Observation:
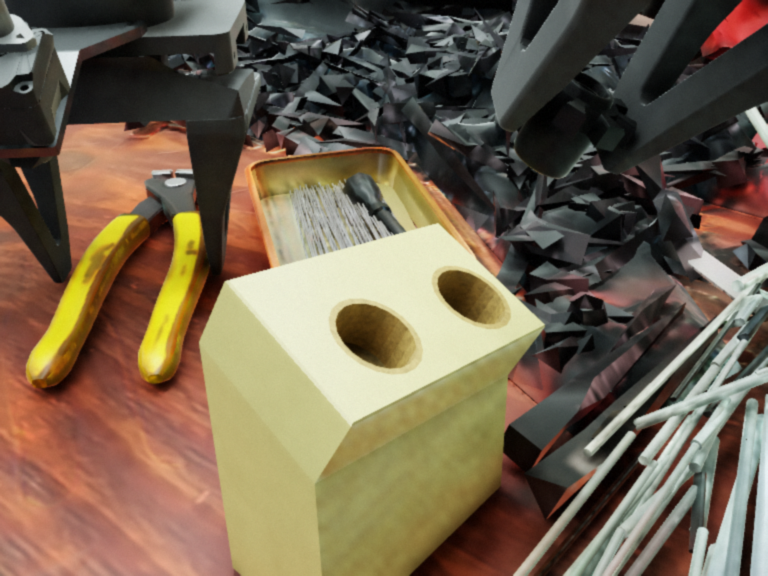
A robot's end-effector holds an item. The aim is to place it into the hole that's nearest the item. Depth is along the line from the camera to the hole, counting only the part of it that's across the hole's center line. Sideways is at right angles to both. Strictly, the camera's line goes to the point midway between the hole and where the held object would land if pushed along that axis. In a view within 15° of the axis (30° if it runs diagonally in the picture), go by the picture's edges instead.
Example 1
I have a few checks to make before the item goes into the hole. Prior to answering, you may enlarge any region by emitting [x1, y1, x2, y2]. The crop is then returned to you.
[260, 0, 640, 380]
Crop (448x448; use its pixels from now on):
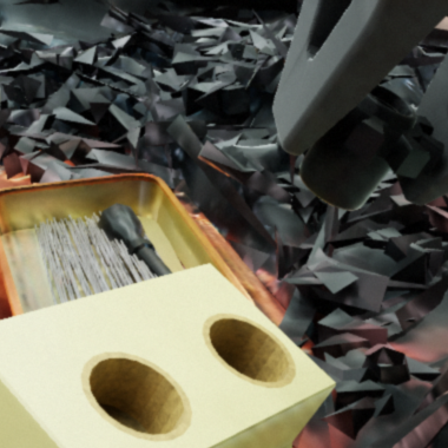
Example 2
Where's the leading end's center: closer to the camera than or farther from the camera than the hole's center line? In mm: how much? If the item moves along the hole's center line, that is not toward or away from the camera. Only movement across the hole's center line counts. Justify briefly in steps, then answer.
Leading end at [328, 189], hole at [249, 349]
Gap along the axis ≈ 34.3 mm
Pushed straight in, it lands at [241, 322]
Its miss has a component of 18.8 px farther from the camera
Scale that way ≈ 2.56 px/mm
Offset = 18.8 / 2.56 = 7.3 mm
Answer: Farther, 7.3 mm
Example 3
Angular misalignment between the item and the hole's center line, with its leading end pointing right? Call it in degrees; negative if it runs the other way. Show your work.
Leading end at [328, 189]
20 mm back along its center line: [390, 99]
If it were straight, that would be at [387, 98]
The difference has a component of 2.4 px right
At about 5.73 px/mm, that's 2.4 / 5.73 = 0.4 mm
Its tail end leans asin(0.4 / 20) = 1° that way, so its leading end points left
Answer: -1
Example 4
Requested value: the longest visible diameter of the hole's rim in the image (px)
90 px
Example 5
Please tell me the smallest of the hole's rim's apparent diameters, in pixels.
48 px
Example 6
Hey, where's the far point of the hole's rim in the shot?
[261, 330]
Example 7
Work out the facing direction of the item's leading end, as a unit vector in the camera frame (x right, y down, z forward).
[-0.43, 0.70, 0.56]
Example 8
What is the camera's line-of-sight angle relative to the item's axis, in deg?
69°
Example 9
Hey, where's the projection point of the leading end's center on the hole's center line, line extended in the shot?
[339, 215]
